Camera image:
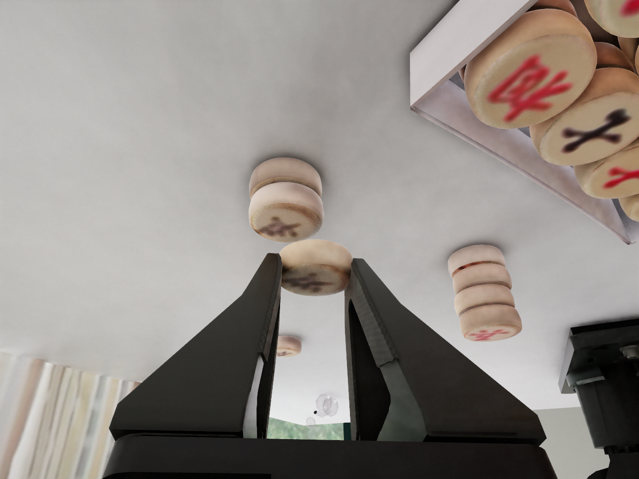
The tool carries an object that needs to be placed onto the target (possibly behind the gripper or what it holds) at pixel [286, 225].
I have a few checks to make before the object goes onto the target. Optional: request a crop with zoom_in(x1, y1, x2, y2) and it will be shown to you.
zoom_in(200, 130, 420, 350)
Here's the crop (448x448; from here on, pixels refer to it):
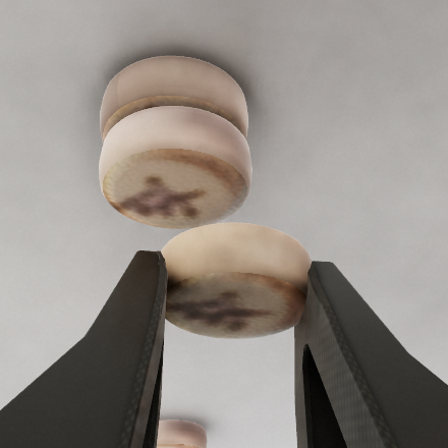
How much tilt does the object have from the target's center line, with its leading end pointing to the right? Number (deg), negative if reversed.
+1
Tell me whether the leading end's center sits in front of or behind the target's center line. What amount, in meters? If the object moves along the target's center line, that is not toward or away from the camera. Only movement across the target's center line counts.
Behind, 0.0034 m
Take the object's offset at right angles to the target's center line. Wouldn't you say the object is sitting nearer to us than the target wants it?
No
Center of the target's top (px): [175, 194]
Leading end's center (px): [234, 257]
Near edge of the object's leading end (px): [238, 217]
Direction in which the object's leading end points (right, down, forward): [0.01, -0.85, 0.52]
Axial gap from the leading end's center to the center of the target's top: 0.0105 m
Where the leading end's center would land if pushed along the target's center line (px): [234, 206]
